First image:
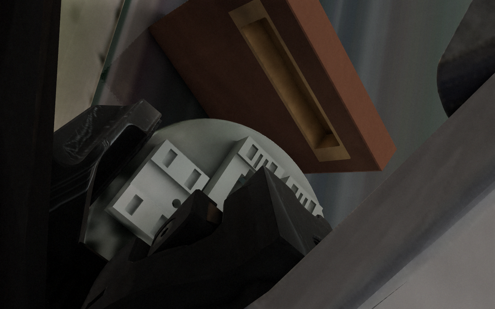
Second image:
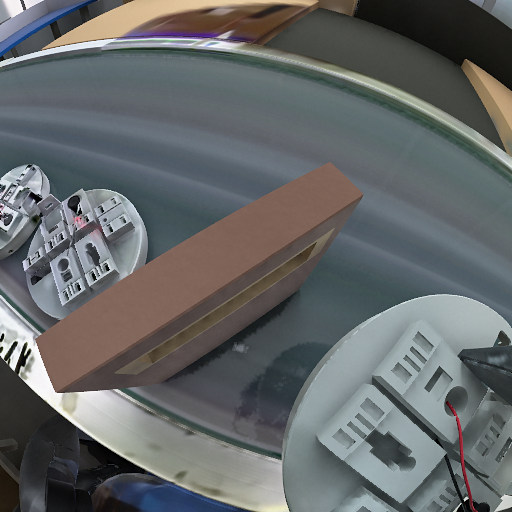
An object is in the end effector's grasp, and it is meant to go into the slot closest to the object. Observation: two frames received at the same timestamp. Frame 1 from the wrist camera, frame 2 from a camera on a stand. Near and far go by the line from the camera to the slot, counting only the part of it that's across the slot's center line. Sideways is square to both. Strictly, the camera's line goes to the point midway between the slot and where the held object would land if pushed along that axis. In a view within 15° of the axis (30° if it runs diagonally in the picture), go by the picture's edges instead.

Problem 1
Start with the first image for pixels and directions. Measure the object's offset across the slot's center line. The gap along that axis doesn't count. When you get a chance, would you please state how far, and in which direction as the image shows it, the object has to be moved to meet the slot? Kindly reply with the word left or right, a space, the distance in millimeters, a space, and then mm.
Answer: left 17 mm

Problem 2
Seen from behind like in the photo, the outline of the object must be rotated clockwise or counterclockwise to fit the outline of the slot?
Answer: clockwise

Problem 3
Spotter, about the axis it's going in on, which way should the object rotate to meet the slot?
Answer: Clockwise

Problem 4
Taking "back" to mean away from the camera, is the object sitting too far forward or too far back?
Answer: too far back

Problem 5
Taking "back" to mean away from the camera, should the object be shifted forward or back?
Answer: forward

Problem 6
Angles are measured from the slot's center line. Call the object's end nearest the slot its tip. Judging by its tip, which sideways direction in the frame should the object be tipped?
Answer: Right

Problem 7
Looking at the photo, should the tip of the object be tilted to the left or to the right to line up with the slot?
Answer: To the right.
